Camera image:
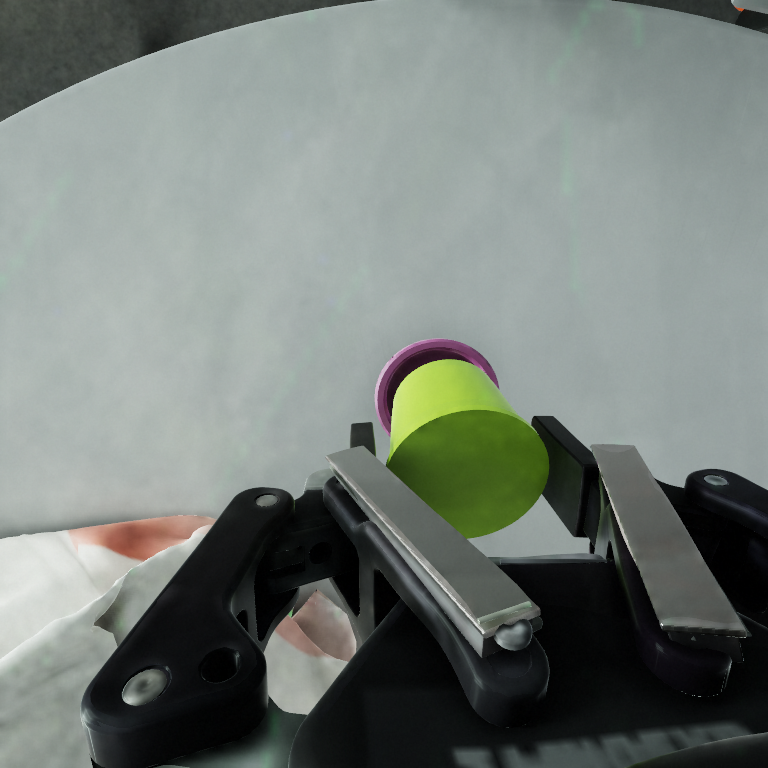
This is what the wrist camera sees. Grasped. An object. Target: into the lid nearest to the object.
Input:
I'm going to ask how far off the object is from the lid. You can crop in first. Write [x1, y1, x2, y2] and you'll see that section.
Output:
[330, 280, 590, 540]
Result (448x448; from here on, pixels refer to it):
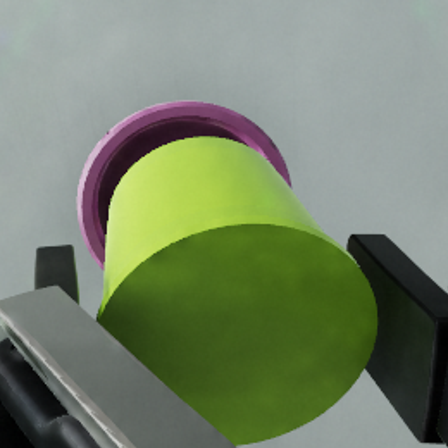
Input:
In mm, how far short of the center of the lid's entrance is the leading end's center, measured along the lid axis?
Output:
Unclear from nearly end-on: probably 15 to 37 mm. A look from the side would help.
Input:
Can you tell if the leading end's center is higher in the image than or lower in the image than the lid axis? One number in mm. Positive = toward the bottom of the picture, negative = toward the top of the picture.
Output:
-2
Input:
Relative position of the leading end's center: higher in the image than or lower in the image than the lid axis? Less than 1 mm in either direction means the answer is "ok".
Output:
higher
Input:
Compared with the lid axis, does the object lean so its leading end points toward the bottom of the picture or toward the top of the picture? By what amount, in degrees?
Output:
up, 17.5 degrees
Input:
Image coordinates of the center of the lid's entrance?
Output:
(186, 204)
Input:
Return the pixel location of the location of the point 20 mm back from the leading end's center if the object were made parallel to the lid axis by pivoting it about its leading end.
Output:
(215, 229)
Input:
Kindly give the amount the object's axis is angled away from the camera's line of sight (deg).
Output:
29.5 degrees
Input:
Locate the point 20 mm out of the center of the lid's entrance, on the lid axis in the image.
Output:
(202, 219)
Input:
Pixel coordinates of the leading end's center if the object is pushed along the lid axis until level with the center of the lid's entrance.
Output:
(181, 197)
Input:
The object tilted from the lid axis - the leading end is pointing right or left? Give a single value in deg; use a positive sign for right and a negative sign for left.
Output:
-0.7
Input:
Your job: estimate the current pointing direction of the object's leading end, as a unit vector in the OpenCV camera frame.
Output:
[-0.08, -0.43, 0.90]
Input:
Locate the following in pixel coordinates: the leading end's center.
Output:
(196, 211)
